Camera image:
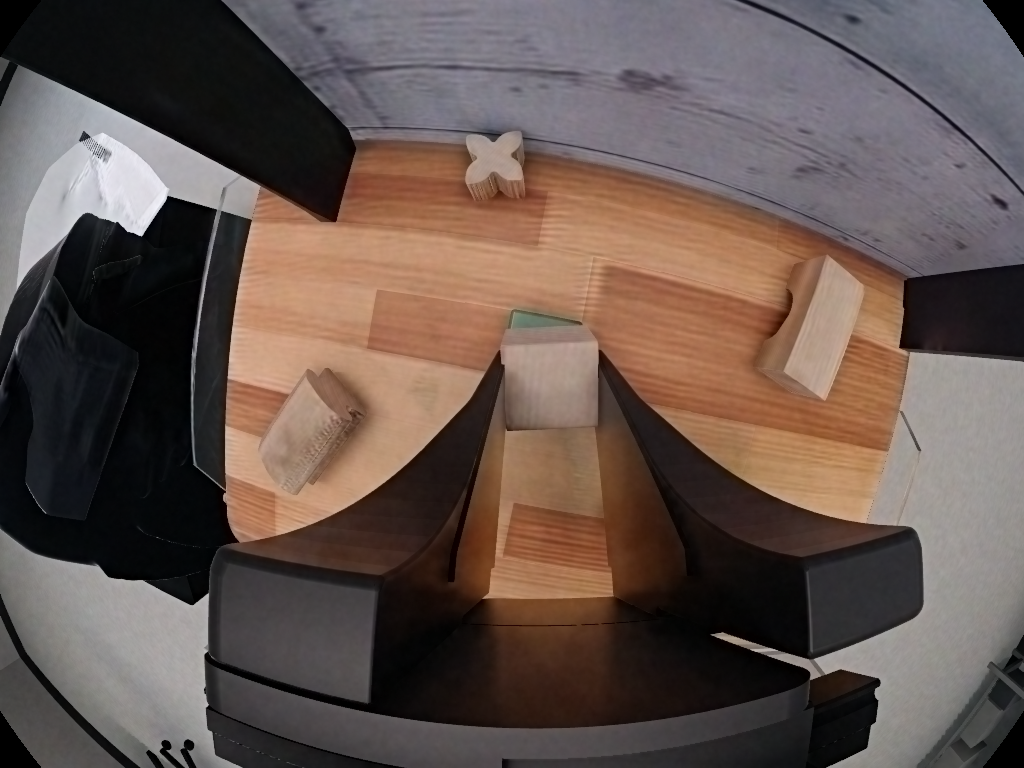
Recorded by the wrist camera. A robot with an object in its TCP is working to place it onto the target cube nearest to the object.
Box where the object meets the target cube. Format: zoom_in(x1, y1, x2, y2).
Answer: zoom_in(460, 260, 640, 440)
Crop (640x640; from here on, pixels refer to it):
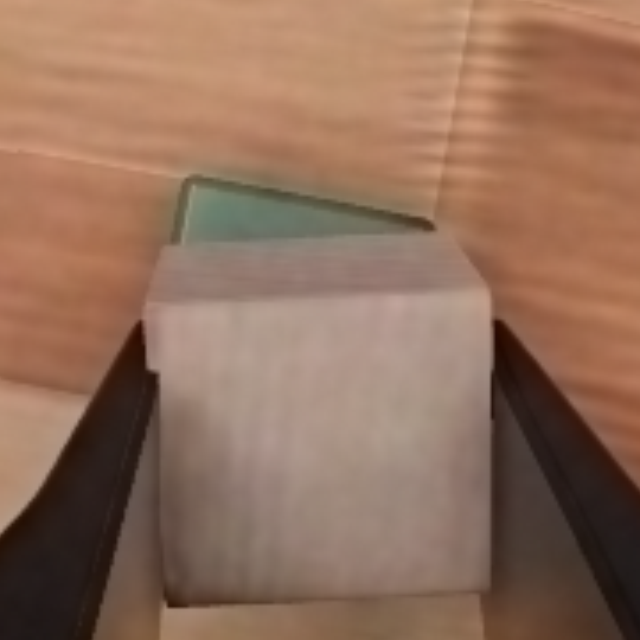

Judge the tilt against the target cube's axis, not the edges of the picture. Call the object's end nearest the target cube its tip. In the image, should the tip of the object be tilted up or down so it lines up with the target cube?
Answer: down

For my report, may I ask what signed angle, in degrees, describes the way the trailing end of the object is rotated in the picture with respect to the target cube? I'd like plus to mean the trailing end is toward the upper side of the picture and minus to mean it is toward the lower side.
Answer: -12°

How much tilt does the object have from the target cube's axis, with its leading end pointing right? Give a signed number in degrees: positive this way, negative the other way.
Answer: -1

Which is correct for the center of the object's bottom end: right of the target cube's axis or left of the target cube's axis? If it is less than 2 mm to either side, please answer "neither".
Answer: Right

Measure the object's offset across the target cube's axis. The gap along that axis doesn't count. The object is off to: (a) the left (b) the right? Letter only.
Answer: b

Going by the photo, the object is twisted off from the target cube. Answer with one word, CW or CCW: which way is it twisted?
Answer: CCW

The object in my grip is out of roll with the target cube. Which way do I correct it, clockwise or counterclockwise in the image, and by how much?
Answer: Clockwise, by 13°.

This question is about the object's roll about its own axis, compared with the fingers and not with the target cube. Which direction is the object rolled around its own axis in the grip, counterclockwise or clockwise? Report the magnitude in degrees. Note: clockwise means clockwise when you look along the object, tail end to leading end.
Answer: Counterclockwise, 2°

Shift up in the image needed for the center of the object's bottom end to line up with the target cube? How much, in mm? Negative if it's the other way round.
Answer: 4.4

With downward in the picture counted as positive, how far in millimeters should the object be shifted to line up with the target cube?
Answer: -4.4 mm

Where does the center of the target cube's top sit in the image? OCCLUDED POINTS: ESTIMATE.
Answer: (286, 329)

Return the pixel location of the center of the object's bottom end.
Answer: (311, 371)

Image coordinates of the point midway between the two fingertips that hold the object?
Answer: (308, 342)

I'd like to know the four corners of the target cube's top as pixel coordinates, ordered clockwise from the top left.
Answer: (182, 170), (441, 219), (388, 488), (132, 438)

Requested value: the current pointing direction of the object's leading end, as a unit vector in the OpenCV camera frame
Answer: [0.04, -0.31, 0.95]

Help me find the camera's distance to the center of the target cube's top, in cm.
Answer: 16.1 cm

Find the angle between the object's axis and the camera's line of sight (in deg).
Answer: 16°

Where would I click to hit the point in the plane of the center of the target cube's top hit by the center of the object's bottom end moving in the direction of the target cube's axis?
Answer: (310, 369)

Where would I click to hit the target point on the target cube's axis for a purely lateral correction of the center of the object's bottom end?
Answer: (286, 330)
